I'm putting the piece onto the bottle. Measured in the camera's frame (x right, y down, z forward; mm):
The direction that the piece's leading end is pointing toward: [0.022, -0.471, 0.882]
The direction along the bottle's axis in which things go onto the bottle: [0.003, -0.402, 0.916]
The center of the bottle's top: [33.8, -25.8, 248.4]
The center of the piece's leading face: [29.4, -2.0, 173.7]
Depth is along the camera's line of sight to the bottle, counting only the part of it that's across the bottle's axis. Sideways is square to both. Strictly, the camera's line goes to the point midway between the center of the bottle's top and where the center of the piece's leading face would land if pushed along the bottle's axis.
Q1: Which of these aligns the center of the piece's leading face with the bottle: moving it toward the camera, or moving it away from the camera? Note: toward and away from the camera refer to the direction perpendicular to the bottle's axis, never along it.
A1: Away

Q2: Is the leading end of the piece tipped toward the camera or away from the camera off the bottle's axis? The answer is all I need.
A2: Toward

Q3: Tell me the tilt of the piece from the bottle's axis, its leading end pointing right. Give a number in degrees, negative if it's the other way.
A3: 3

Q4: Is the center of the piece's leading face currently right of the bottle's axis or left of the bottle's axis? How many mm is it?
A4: 1 mm left
